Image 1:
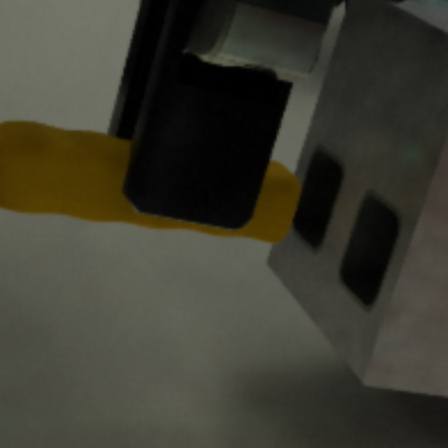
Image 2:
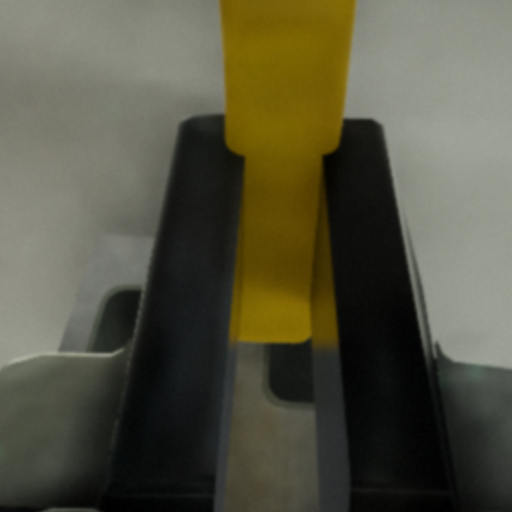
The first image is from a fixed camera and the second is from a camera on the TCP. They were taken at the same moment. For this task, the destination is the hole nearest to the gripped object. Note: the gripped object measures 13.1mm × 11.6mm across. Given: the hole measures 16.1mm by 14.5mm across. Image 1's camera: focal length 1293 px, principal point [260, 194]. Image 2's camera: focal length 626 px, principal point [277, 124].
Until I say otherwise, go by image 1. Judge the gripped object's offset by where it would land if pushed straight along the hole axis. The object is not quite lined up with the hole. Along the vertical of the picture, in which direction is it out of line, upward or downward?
Downward
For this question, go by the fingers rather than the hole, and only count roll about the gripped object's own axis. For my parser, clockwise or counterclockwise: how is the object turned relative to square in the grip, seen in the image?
clockwise
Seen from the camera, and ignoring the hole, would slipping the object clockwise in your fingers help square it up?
No
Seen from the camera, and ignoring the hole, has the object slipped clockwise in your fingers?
Yes
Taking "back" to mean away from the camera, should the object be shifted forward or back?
back
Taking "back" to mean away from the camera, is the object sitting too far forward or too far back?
too far forward
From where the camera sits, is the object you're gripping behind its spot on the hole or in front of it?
In front
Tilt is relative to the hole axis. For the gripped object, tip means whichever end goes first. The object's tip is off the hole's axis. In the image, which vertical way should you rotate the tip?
Down
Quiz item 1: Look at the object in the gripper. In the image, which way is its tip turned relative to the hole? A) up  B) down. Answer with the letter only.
A
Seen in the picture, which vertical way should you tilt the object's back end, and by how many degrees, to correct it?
Up, 3°
